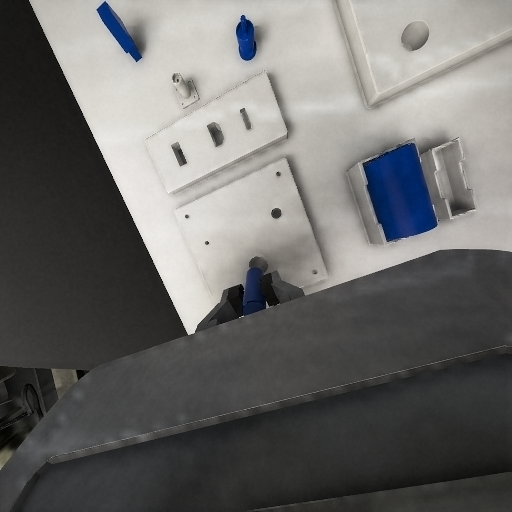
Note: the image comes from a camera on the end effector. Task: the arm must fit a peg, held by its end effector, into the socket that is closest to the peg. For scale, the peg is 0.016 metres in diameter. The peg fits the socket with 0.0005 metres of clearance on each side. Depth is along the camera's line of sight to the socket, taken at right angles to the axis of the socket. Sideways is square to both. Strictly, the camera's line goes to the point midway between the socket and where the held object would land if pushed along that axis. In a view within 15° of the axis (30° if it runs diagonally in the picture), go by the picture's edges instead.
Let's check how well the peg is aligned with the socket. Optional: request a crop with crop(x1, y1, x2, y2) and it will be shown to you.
crop(200, 240, 300, 340)
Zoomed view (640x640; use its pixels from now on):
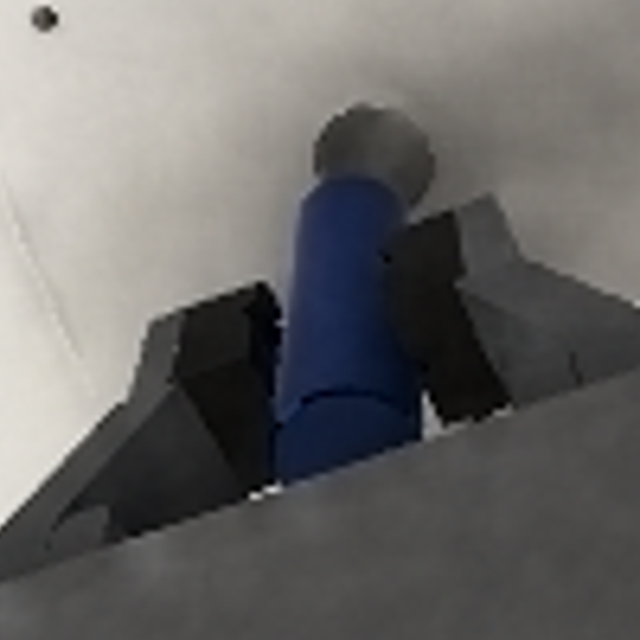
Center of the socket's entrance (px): [372, 164]
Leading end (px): [352, 224]
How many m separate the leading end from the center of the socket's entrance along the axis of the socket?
Hard to tell when looking along the axis: probably 0.000 to 0.011 m. A side view would help.
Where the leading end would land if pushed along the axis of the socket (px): [354, 219]
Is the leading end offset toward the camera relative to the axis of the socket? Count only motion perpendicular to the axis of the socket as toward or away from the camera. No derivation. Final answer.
No
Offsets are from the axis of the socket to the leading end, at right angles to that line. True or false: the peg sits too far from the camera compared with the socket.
True
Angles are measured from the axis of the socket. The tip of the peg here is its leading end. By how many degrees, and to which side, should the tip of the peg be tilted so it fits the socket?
11° to the right
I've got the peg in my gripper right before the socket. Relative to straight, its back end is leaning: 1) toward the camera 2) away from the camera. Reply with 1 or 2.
2
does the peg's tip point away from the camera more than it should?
no
